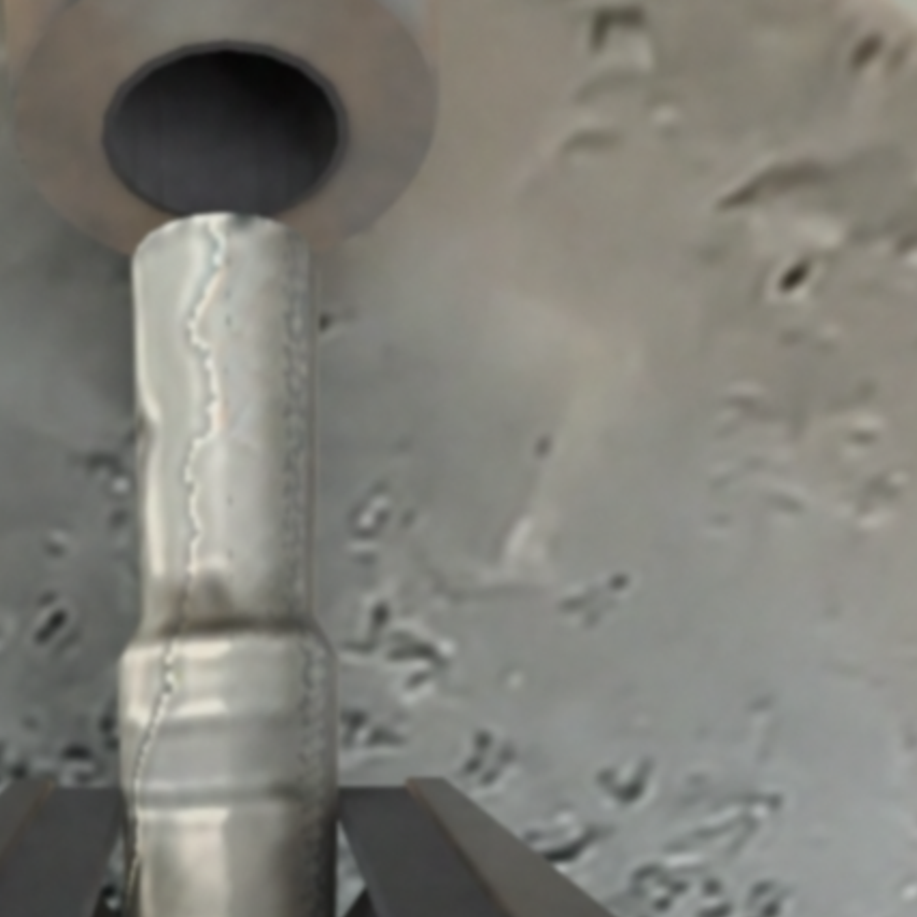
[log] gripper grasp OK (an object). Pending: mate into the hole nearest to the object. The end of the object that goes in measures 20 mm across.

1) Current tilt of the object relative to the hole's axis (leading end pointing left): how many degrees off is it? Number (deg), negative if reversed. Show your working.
Leading end at (225, 260)
50 mm back along its center line: (231, 802)
If it were straight, that would be at (239, 797)
The difference has a component of 8.5 px left
At about 9.63 px/mm, that's 8.5 / 9.63 = 0.9 mm
Its back end leans asin(0.9 / 50) = 1° that way, so its leading end points right
Answer: -1
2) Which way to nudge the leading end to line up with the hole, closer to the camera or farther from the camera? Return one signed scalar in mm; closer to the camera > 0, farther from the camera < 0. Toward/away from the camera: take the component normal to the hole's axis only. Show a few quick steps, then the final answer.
Leading end at (225, 260), hole at (225, 142)
Gap along the axis ≈ 8.7 mm
Pushed straight in, it lands at (222, 160)
Its miss has a component of 18.2 px farther from the camera
Scale that way ≈ 7.83 px/mm
Offset = 18.2 / 7.83 = 2.3 mm
Answer: 2.3
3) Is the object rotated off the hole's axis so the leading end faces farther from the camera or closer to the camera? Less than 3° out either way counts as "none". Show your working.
If it were straight, the object would be seen about 60° from end-on
It's seen about 67° from end-on
Its back end leans 67 - 60 = 7° farther from the camera, so its leading end points closer to the camera
Answer: closer
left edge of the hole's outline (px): (112, 145)
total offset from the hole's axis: 2.3 mm
